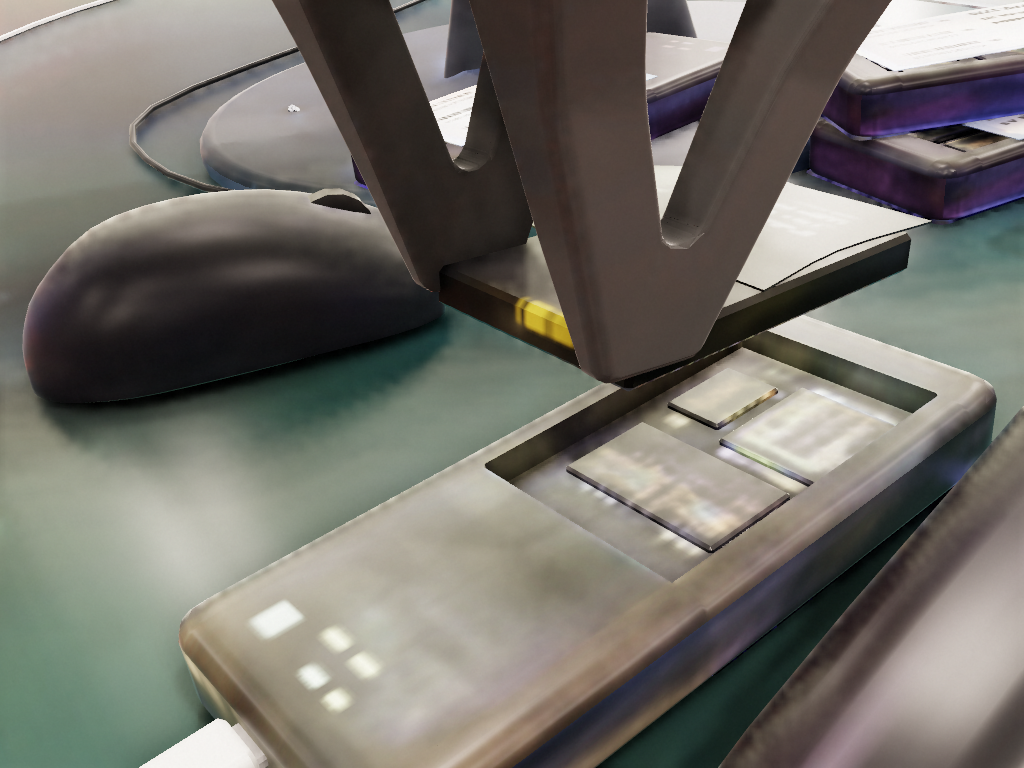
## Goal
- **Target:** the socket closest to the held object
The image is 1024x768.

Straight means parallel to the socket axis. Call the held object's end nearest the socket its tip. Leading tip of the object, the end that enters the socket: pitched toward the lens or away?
Toward the lens
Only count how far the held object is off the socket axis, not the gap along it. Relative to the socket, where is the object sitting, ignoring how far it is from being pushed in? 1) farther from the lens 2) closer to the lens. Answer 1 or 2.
2
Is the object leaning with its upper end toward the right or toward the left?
Its upper end is leaning toward the right.
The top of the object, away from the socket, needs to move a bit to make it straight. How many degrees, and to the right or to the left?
5° to the left
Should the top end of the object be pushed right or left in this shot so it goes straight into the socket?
Left.
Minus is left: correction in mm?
4.1 mm
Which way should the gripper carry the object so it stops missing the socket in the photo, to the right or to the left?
It should carry it to the right.
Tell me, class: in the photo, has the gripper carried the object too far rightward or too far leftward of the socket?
It has carried it too far leftward.
